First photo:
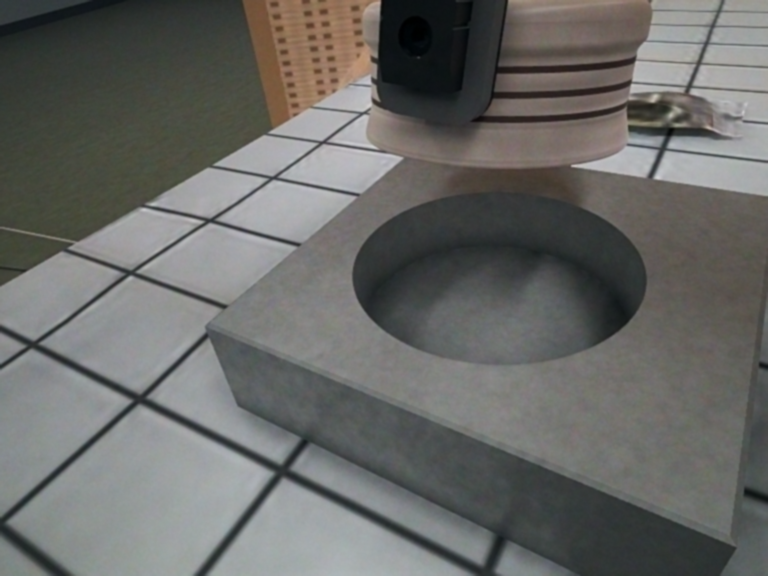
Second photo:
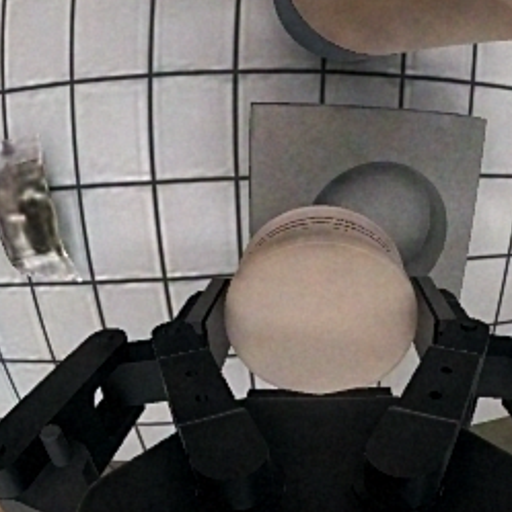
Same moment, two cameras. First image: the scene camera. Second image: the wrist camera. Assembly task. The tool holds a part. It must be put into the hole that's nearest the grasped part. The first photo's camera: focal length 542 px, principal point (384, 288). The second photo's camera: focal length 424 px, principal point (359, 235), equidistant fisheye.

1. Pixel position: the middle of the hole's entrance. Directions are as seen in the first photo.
(492, 261)

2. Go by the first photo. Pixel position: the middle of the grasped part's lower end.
(491, 134)

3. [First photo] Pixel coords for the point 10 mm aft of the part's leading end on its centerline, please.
(494, 93)

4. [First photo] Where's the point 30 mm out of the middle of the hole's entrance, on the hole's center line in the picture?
(495, 139)

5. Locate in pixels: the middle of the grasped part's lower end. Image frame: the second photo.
(321, 285)

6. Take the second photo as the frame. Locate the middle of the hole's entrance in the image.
(378, 237)

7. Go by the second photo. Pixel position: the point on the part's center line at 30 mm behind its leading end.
(321, 328)

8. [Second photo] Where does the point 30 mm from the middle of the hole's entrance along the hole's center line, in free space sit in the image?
(403, 265)

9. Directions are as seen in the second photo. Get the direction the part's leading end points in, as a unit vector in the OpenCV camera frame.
[-0.08, -0.36, 0.93]

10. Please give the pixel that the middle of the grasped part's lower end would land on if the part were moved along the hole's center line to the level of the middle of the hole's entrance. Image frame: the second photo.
(313, 266)

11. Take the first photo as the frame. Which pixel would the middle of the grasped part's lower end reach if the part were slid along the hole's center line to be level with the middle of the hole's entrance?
(490, 196)

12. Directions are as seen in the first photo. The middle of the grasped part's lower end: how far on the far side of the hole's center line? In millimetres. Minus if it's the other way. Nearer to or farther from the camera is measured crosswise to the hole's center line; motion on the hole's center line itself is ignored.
+31

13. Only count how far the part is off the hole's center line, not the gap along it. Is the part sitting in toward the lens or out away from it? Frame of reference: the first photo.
out

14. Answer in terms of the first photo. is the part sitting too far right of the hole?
no

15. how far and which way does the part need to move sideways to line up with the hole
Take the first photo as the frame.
1 mm right

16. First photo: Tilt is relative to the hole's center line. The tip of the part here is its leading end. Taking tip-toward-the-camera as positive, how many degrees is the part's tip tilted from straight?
11 degrees

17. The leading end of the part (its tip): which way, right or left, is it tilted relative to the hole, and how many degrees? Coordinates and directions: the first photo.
Left, 3°

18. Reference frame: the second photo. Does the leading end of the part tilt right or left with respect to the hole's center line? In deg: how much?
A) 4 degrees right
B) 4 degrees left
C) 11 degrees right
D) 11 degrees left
C

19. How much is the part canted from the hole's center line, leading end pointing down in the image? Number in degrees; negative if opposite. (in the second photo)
0
